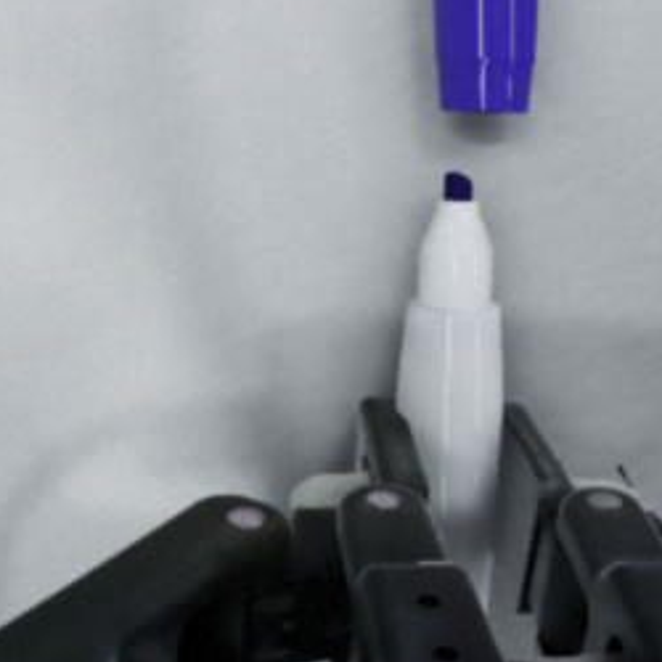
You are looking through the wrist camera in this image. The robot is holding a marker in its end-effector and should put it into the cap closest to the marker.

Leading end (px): [456, 171]
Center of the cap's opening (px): [483, 112]
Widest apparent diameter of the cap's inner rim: 78 px
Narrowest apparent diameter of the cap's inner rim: 1 px
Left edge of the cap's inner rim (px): [445, 111]
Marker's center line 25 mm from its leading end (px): [450, 324]
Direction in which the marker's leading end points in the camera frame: [0.02, -0.99, -0.14]
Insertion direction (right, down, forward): [0.01, -0.99, -0.14]
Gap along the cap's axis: 9.7 mm
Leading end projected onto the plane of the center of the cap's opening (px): [457, 111]
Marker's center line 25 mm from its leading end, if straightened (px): [451, 323]

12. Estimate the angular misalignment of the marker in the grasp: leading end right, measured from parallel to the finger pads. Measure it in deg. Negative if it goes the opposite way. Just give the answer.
-2

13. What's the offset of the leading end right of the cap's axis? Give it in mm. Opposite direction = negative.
-4.3
